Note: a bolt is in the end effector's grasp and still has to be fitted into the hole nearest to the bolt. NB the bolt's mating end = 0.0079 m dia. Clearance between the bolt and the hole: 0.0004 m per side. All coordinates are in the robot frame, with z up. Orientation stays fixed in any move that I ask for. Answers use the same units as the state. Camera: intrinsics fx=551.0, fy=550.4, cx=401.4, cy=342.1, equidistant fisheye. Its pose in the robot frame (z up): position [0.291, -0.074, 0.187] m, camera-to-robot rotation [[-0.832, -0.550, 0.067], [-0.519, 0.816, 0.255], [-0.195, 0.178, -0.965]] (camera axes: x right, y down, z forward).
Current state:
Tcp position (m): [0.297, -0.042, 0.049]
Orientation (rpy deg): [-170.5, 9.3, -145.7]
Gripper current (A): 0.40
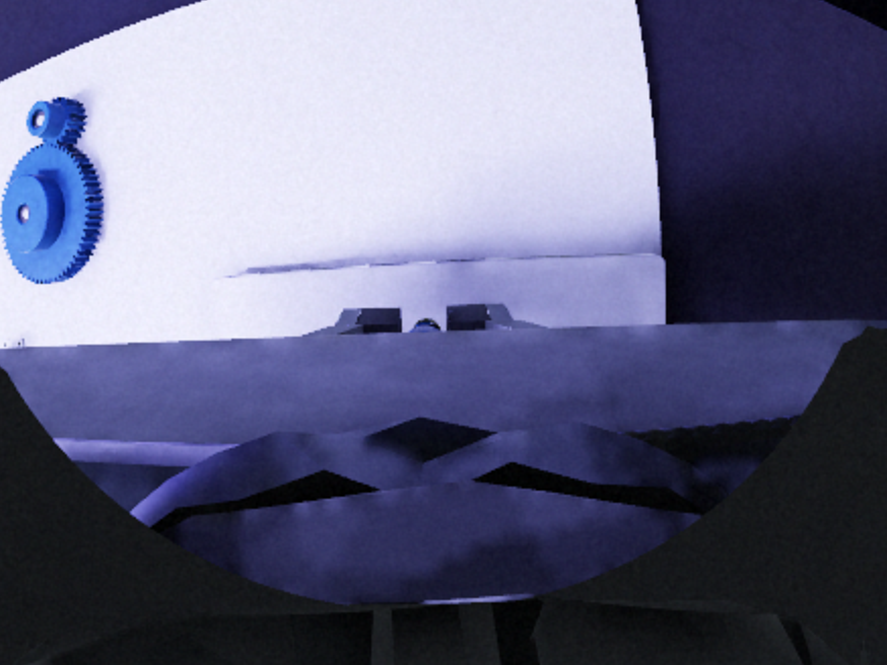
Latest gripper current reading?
0.40 A
